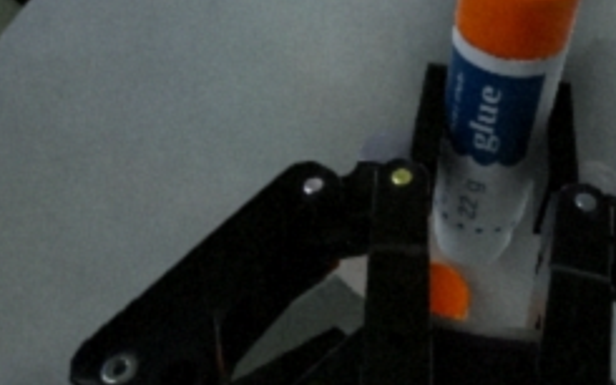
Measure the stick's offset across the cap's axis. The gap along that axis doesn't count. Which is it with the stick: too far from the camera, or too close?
Too far from the camera, 2.6 mm.
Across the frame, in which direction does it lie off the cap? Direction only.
right
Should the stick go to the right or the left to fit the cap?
It should go to the left.
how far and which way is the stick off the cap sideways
10.4 mm right
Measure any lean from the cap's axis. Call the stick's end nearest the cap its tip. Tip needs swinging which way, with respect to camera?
Toward the camera.
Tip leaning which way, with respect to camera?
Away from the camera.
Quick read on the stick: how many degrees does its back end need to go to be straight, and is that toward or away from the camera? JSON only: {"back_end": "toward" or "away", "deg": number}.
{"back_end": "away", "deg": 8}
